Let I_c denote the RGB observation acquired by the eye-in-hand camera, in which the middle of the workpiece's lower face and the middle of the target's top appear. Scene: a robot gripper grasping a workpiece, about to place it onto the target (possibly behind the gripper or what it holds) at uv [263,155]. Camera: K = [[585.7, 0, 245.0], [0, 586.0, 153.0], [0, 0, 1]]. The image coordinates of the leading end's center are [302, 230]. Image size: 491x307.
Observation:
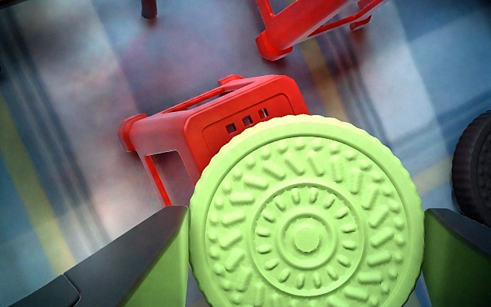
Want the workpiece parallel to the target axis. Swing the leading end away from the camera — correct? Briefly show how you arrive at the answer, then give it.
Leading end at [302, 230]
10 mm back along its center line: [308, 243]
If it were straight, that would be at [327, 234]
The difference has a component of 17.4 px towards the camera
At about 5.04 px/mm, that's 17.4 / 5.04 = 3.5 mm
Its back end leans asin(3.5 / 10) = 20° that way, so its leading end points away from the camera
So: No
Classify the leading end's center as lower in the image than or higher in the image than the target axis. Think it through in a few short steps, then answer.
Leading end at [302, 230], target at [263, 155]
Gap along the axis ≈ 11.1 mm
Pushed straight on, it lands at [279, 226]
Its miss has a component of 70.1 px down in the image
Scale that way ≈ 4.76 px/mm
Offset = 70.1 / 4.76 = 14.7 mm
So: Lower
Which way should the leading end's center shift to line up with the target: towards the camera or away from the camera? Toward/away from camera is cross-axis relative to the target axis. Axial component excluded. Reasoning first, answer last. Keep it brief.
Leading end at [302, 230], target at [263, 155]
Gap along the axis ≈ 11.1 mm
Pushed straight on, it lands at [279, 226]
Its miss has a component of 17.5 px away from the camera
Scale that way ≈ 4.37 px/mm
Offset = 17.5 / 4.37 = 4.0 mm
So: Towards
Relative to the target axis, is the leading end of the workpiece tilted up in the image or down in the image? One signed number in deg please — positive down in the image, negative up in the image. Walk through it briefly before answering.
Leading end at [302, 230]
10 mm back along its center line: [308, 243]
If it were straight, that would be at [327, 234]
The difference has a component of 9.5 px down in the image
At about 5.69 px/mm, that's 9.5 / 5.69 = 1.7 mm
Its back end leans asin(1.7 / 10) = 10° that way, so its leading end points up in the image
So: -10
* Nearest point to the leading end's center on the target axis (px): [285, 153]
